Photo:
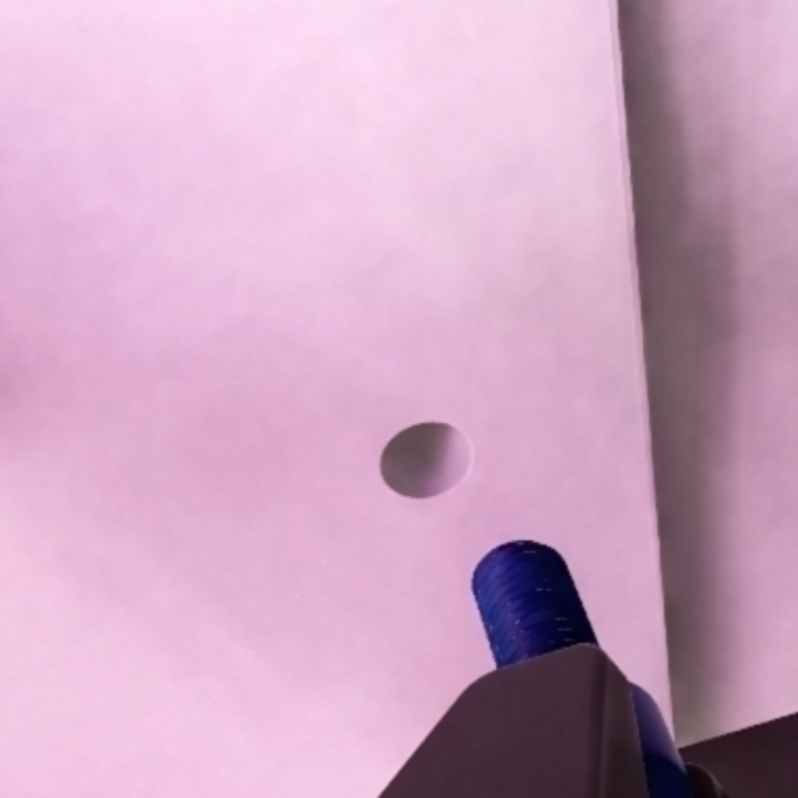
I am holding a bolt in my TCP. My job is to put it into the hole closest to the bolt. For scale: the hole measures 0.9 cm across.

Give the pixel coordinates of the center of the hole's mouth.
(427, 461)

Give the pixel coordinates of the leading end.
(519, 577)

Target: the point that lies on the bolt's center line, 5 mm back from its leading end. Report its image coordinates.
(531, 611)

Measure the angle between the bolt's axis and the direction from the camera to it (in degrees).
38

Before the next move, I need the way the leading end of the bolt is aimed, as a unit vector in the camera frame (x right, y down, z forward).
[-0.23, -0.61, 0.76]

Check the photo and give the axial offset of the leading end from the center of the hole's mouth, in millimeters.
21.8

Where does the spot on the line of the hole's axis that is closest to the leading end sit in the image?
(479, 612)

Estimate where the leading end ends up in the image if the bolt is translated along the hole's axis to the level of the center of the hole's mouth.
(461, 428)

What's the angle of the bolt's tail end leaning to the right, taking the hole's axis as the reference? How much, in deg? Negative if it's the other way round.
-1

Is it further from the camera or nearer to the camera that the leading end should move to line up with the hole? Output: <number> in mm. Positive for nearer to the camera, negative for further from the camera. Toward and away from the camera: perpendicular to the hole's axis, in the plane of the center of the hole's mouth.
-2.4

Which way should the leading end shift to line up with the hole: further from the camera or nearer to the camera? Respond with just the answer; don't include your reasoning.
Further

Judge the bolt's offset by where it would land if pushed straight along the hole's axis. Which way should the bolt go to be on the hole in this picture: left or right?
left

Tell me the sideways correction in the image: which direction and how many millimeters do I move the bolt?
Left, 4.3 mm

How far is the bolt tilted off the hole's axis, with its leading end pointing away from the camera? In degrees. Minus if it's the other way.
7

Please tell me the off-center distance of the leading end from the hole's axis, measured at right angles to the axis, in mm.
4.9
